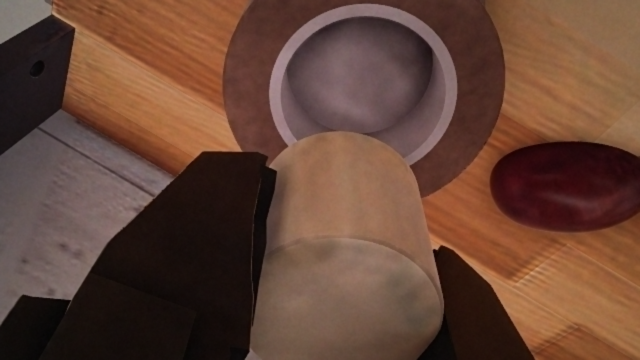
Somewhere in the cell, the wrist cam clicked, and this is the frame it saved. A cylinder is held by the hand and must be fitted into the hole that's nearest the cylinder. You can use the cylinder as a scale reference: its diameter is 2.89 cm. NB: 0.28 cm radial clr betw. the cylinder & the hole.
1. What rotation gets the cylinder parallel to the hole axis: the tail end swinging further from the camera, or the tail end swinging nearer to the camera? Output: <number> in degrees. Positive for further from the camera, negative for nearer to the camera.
0
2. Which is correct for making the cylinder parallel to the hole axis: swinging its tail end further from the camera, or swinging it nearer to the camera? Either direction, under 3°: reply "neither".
neither
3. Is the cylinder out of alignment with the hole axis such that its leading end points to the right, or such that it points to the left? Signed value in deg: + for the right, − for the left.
1
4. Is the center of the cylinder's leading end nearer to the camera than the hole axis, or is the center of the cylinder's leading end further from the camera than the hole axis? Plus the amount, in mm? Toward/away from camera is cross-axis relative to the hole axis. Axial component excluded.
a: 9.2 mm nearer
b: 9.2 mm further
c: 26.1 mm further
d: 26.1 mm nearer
b
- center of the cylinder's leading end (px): (338, 200)
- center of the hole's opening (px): (362, 98)
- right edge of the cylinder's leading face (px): (418, 196)
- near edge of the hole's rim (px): (358, 16)
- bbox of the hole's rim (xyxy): [280, 16, 445, 169]
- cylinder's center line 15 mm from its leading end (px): (338, 252)
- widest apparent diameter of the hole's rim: 166 px
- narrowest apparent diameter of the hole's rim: 152 px
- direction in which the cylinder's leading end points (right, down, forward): [0.03, -0.52, 0.85]
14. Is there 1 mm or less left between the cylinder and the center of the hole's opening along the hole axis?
no
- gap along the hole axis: 23.9 mm
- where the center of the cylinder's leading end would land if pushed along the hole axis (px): (337, 139)
